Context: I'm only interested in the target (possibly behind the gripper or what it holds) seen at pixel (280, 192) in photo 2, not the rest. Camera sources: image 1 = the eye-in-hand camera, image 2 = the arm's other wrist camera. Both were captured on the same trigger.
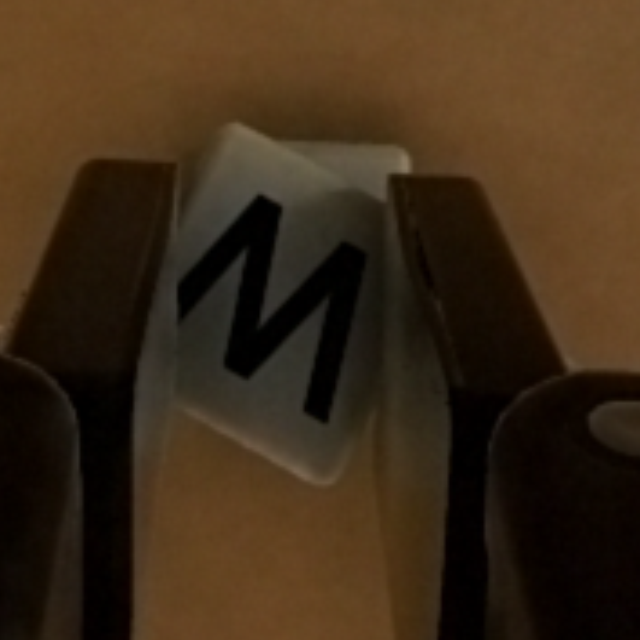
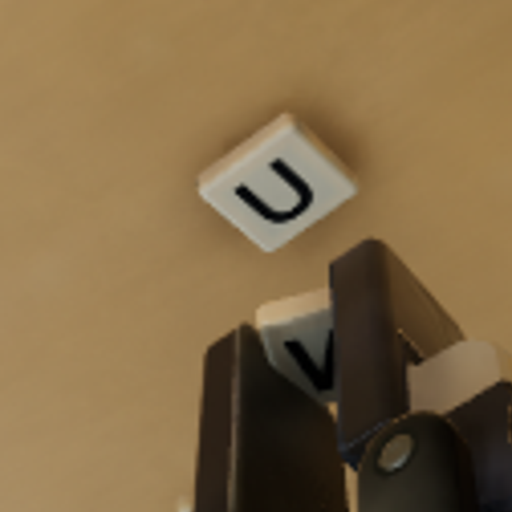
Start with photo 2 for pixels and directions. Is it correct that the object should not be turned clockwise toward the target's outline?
Yes
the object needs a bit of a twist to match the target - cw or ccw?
ccw
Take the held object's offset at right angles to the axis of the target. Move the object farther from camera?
Yes
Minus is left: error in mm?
2.0 mm
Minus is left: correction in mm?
-2.0 mm
